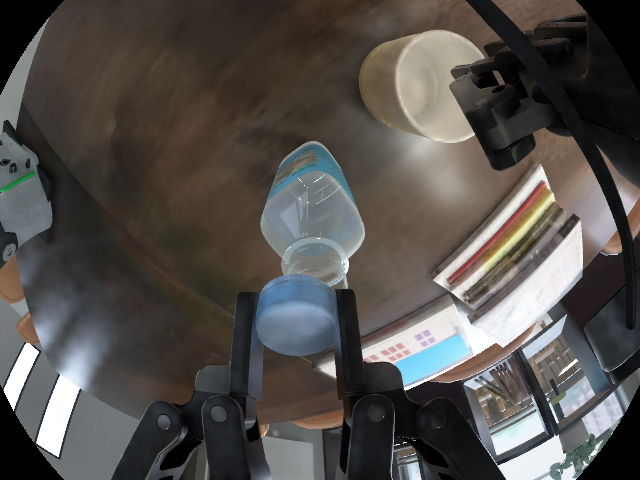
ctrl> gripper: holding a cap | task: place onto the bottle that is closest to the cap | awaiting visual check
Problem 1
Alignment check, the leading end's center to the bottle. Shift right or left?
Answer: right
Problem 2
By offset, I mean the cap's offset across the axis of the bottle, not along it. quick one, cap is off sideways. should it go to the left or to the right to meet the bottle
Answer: to the right
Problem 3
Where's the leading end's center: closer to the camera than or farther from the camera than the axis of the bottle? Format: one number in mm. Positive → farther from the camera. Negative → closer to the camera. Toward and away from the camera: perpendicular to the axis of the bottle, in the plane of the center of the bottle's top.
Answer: -0.6
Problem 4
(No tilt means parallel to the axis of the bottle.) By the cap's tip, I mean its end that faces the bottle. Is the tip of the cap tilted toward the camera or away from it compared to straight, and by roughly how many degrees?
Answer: Away from the camera, 5.9°
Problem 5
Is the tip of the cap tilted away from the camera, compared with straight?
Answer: Yes
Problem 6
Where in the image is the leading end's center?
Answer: (297, 303)
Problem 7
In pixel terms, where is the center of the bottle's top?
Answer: (316, 290)
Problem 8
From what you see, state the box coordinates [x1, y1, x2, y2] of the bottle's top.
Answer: [285, 266, 347, 310]
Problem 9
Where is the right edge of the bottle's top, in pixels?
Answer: (347, 289)
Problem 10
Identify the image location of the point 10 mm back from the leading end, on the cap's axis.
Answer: (296, 322)
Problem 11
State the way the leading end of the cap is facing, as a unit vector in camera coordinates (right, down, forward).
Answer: [-0.05, -0.48, 0.88]
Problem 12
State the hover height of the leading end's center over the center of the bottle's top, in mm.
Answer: 7.9
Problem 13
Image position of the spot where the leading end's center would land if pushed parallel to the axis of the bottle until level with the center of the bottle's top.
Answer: (297, 289)
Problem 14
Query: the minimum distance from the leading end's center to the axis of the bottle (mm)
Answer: 7.9
